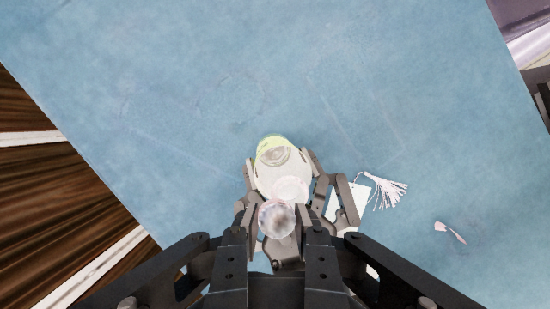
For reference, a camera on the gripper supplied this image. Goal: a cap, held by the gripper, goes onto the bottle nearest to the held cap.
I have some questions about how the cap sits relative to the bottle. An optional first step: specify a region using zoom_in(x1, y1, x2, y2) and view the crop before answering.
zoom_in(220, 160, 330, 270)
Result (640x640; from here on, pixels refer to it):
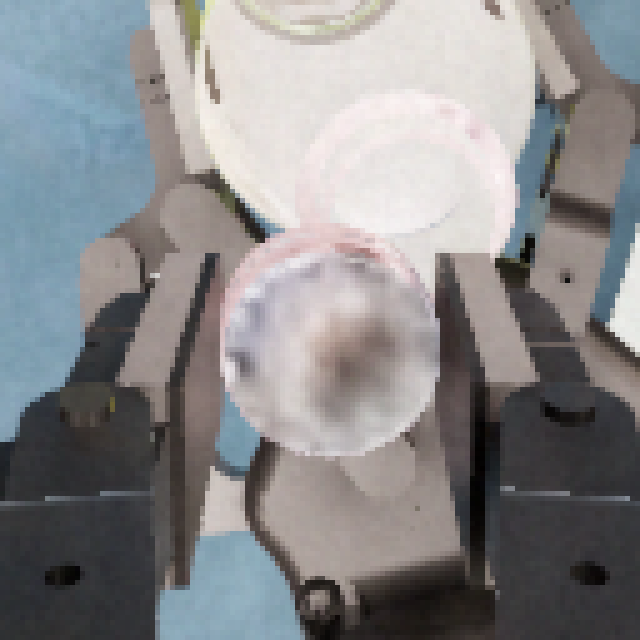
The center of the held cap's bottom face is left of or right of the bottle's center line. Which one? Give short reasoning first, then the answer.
Leading end at (327, 327), bottle at (413, 218)
Gap along the axis ≈ 6.4 mm
Pushed straight on, it lands at (326, 306)
Its miss has a component of 96.3 px left
Scale that way ≈ 7.41 px/mm
Offset = 96.3 / 7.41 = 13.0 mm
Answer: left
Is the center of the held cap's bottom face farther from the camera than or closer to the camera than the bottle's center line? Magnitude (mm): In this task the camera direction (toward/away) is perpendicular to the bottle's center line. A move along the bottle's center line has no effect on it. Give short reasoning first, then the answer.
Leading end at (327, 327), bottle at (413, 218)
Gap along the axis ≈ 6.4 mm
Pushed straight on, it lands at (326, 306)
Its miss has a component of 77.9 px farther from the camera
Scale that way ≈ 6.97 px/mm
Offset = 77.9 / 6.97 = 11.2 mm
Answer: farther, 11.2 mm
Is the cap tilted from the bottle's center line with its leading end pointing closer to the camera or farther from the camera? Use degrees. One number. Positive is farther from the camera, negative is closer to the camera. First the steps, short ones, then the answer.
If it were straight, the cap would be seen about 26° from end-on
It's seen about 21° from end-on
Its tail end leans 26 - 21 = 5° closer to the camera, so its leading end points farther from the camera
Answer: 5
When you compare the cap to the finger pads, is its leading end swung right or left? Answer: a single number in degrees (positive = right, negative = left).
0
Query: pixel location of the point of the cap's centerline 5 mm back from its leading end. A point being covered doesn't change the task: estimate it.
(327, 342)
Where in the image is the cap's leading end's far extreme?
(340, 431)
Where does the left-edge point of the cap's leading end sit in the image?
(219, 339)
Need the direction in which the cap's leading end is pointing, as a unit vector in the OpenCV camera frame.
[0.01, -0.08, 1.00]
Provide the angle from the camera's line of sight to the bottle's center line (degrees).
21°
